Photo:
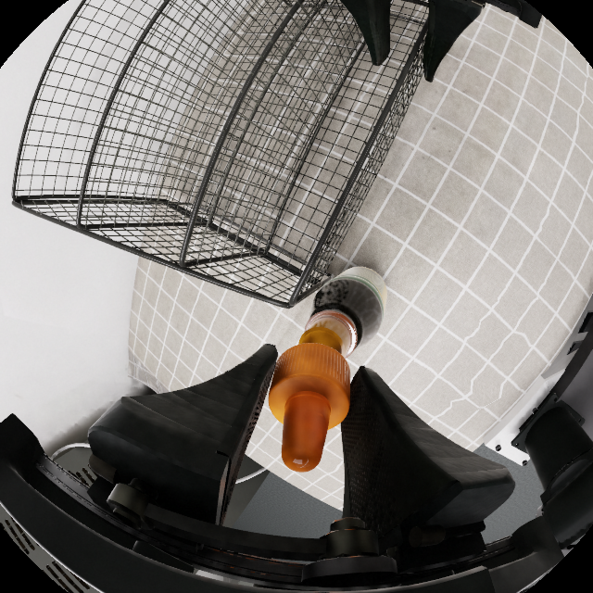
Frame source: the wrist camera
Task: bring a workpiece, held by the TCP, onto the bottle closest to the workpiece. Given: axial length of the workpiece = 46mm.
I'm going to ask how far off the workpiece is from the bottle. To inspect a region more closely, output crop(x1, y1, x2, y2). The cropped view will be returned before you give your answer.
crop(180, 290, 410, 520)
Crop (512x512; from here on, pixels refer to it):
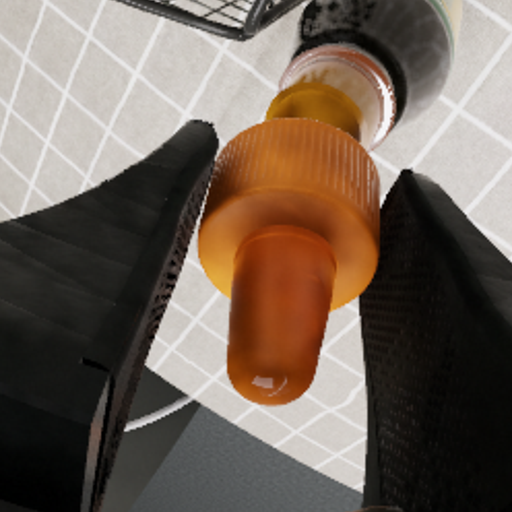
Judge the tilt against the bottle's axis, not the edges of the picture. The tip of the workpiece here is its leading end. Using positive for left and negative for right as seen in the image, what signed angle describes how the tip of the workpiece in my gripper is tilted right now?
13.6°
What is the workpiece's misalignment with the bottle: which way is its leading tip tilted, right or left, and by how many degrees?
Left, 13.6 degrees
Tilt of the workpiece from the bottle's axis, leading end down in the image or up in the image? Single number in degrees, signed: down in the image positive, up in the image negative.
-5.6
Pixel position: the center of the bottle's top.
[314, 133]
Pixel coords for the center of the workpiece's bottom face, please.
[295, 189]
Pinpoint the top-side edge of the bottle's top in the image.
[316, 82]
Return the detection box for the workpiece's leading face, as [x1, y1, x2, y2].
[211, 116, 380, 251]
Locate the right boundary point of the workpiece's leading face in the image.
[380, 191]
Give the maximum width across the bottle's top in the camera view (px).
108 px
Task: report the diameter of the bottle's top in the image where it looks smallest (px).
94 px
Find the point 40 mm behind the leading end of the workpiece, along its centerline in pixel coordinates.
[269, 360]
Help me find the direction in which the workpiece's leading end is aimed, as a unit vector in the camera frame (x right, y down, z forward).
[0.13, -0.32, 0.94]
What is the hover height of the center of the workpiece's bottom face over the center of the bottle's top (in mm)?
26.7 mm
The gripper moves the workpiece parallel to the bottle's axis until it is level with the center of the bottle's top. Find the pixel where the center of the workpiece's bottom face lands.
[332, 133]
